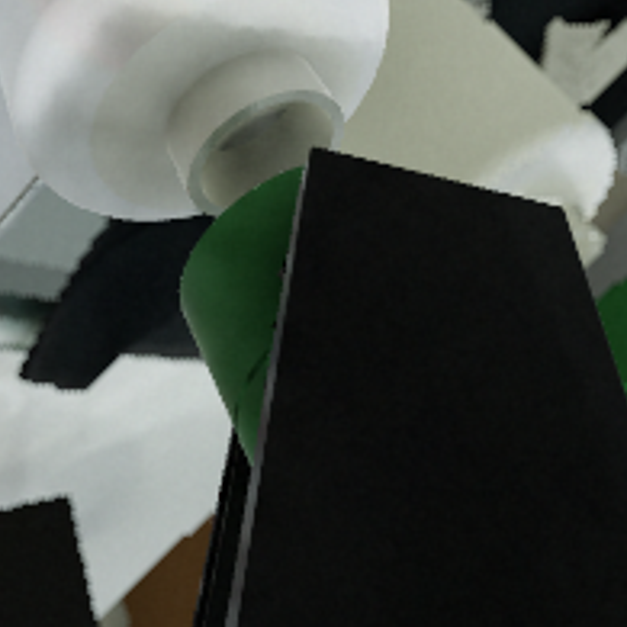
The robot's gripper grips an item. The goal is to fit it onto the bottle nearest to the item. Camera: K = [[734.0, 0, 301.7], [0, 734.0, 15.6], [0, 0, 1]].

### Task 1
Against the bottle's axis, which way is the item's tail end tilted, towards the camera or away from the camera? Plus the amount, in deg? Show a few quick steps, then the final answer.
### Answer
If it were straight, the item would be seen about 61° from end-on
It's seen about 57° from end-on
Its tail end leans 61 - 57 = 4° towards the camera, so its leading end points away from the camera
=> 4° towards

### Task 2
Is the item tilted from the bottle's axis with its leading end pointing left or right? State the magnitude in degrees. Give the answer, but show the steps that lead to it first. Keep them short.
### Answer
Leading end at (290, 250)
10 mm back along its center line: (326, 308)
If it were straight, that would be at (324, 312)
The difference has a component of 3.6 px right
At about 8.02 px/mm, that's 3.6 / 8.02 = 0.4 mm
Its tail end leans asin(0.4 / 10) = 2° that way, so its leading end points left
=> 2° left
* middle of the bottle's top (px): (270, 157)
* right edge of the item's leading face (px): (385, 185)
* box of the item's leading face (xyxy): [178, 158, 387, 335]
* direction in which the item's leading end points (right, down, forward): [-0.47, -0.50, 0.73]
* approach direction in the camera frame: [-0.45, -0.57, 0.69]
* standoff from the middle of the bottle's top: 14.5 mm
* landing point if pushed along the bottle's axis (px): (247, 174)
